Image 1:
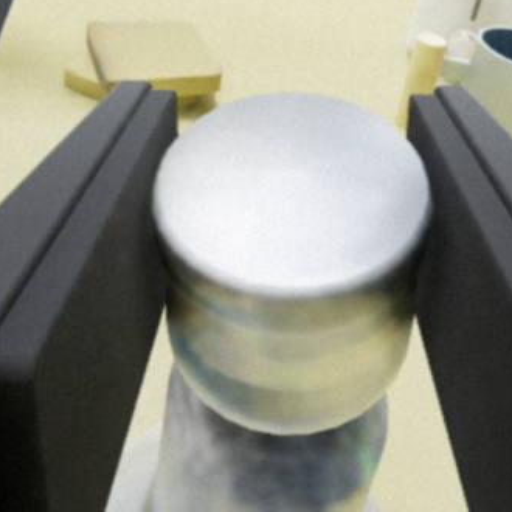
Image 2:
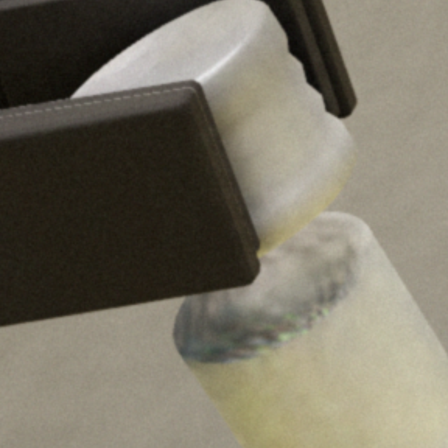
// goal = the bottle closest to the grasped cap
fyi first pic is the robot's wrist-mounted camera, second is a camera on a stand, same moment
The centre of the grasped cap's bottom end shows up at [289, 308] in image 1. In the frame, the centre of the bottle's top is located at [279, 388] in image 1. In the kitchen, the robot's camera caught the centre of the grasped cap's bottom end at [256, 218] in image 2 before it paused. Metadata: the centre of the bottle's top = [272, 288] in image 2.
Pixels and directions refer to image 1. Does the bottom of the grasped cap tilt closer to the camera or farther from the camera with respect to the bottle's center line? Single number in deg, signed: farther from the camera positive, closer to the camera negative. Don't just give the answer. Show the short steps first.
If it were straight, the grasped cap would be seen about 42° from end-on
It's seen about 35° from end-on
Its top leans 42 - 35 = 7° closer to the camera, so its bottom points farther from the camera
So: +7
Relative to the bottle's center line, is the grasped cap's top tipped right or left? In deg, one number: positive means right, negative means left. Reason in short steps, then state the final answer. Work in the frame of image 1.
Bottom at [289, 308]
20 mm back along its center line: [292, 185]
If it were straight, that would be at [320, 174]
The difference has a component of 24.1 px left
At about 9.4 px/mm, that's 24.1 / 9.4 = 2.6 mm
Its top leans asin(2.6 / 20) = 7° that way, so its bottom points right
So: -7
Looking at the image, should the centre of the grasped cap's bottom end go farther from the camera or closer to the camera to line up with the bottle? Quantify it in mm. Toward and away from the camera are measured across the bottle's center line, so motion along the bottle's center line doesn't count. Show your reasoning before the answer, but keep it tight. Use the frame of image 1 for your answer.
Image 1: bottom at [289, 308], bottle at [279, 388]
Image 2: bottom at [256, 218], bottle at [272, 288]
Let g be the gap along the axis, d the offset away from image 1's camera, and s the offset to the right in image 1
s ≈ -1.0 mm
In image 1 it looks 8.2 mm out along the axis: 0.59 g + 0.81 d + 0.01 s = 8.2
In image 2 it looks 7.8 mm out along the axis: 0.87 g - 0.34 d - 0.36 s = 7.8
Solving: g = 9.7 mm, d = 3.0 mm
So: 3.0 mm closer
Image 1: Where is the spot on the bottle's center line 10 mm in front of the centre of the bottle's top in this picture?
[293, 330]
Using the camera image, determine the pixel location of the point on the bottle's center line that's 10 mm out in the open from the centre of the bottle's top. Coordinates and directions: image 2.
[232, 225]
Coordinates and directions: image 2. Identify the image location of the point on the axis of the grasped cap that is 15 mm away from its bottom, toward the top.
[189, 115]
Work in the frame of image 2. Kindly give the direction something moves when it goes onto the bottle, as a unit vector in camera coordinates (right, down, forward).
[0.46, 0.74, 0.48]
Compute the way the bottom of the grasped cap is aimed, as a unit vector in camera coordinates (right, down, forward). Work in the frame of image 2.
[0.51, 0.80, 0.31]
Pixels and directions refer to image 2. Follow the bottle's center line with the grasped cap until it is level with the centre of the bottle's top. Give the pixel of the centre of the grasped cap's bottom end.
[295, 279]
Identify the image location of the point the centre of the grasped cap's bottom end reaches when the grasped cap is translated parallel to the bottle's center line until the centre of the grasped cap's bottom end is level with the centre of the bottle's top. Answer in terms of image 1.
[277, 364]
